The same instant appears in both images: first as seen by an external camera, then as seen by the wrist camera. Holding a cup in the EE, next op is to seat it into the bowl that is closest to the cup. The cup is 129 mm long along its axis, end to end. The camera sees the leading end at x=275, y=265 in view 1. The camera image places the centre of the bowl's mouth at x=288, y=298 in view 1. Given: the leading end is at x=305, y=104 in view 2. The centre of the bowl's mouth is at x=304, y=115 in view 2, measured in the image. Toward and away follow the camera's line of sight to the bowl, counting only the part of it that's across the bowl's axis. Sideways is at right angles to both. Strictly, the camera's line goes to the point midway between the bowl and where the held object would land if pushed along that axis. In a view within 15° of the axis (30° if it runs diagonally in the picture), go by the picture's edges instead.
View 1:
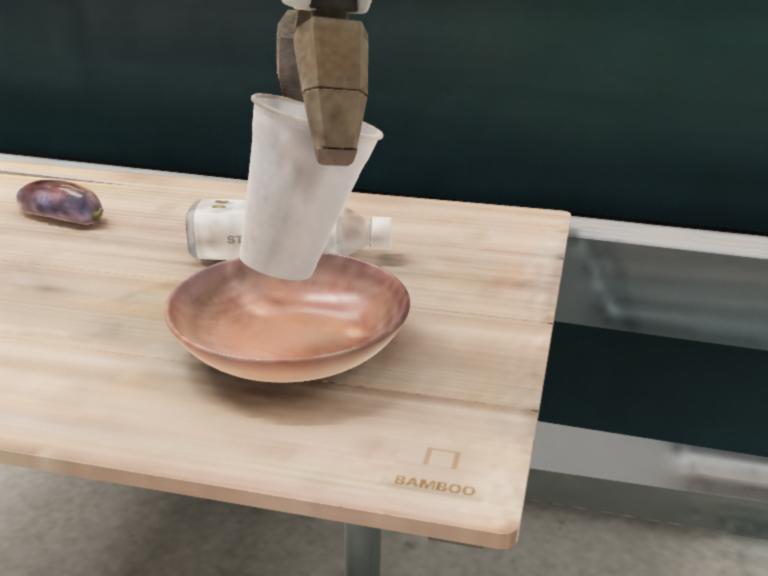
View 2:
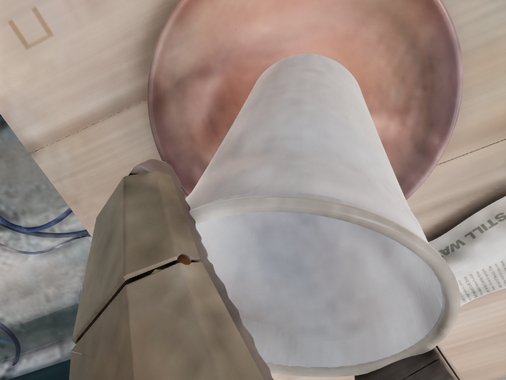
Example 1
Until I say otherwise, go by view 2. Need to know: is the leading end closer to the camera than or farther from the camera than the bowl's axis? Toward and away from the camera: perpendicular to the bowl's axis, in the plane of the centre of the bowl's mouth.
closer
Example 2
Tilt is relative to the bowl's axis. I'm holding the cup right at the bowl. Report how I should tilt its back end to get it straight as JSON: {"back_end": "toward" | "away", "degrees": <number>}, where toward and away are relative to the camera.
{"back_end": "toward", "degrees": 12}
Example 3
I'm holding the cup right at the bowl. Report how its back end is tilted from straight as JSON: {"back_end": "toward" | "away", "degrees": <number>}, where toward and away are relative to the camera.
{"back_end": "away", "degrees": 12}
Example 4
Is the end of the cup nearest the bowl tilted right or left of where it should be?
right
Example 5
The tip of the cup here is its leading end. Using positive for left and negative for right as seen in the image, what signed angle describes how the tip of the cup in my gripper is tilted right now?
-14°
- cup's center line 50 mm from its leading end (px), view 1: x=291, y=208
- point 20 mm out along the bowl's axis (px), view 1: x=287, y=277
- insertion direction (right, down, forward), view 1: [-0.01, 0.90, 0.44]
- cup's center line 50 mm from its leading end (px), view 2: x=300, y=162
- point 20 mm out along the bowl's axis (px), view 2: x=307, y=124
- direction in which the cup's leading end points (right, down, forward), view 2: [0.14, -0.69, 0.71]
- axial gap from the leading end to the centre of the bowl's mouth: 38.8 mm
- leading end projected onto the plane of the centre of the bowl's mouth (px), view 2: x=298, y=87
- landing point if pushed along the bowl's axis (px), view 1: x=277, y=307
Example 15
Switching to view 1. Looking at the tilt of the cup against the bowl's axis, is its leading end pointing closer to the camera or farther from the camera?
closer
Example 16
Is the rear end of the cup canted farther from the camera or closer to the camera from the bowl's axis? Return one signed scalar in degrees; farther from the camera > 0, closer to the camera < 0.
6
